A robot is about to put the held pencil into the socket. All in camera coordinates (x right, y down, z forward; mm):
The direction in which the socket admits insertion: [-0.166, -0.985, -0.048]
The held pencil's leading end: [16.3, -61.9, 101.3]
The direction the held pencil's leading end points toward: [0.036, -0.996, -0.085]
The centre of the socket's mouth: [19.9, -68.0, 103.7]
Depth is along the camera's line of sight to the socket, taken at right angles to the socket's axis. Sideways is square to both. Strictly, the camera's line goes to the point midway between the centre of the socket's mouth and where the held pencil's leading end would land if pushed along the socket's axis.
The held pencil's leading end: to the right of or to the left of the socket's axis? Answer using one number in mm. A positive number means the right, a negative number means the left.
-4

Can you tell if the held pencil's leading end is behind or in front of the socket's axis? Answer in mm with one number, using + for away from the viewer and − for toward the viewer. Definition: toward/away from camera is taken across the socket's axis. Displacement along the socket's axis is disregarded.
-4

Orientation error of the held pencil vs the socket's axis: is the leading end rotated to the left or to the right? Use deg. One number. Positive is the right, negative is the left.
12
